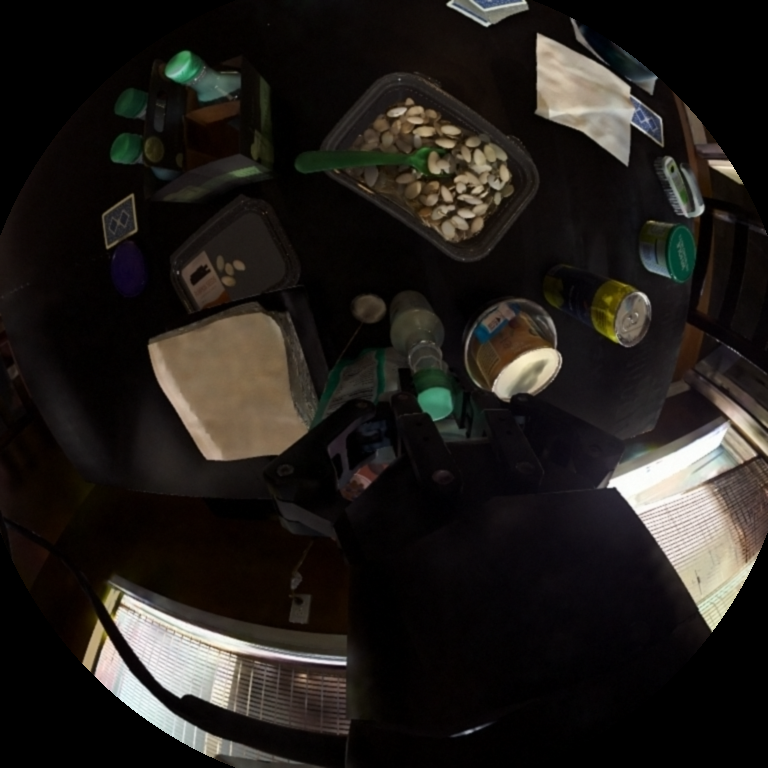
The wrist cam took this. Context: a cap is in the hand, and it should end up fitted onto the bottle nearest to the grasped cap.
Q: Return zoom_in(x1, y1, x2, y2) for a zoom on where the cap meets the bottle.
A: zoom_in(370, 310, 470, 410)
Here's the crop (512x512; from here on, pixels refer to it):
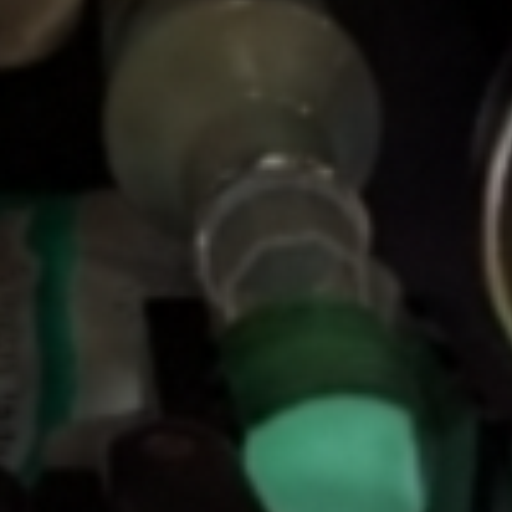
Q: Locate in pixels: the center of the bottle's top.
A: [297, 300]
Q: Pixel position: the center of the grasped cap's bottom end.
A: [301, 383]
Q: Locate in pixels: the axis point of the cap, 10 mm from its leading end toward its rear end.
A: [315, 434]
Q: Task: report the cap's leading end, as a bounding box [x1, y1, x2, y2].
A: [195, 291, 404, 468]
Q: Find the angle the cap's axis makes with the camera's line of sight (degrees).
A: 36
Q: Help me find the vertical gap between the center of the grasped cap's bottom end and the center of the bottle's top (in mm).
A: 25.5
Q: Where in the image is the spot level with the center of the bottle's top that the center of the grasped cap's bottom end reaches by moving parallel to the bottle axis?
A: [275, 287]
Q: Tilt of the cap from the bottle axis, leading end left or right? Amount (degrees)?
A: 0°
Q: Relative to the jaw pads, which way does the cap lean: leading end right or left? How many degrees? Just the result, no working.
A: 0°
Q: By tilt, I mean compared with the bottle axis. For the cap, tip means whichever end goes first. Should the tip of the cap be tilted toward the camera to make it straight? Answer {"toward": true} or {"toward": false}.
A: {"toward": false}
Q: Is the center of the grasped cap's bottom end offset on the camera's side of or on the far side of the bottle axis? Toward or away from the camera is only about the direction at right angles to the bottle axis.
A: camera's side
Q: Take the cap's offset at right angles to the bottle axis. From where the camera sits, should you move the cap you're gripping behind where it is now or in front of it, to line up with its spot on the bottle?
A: Behind
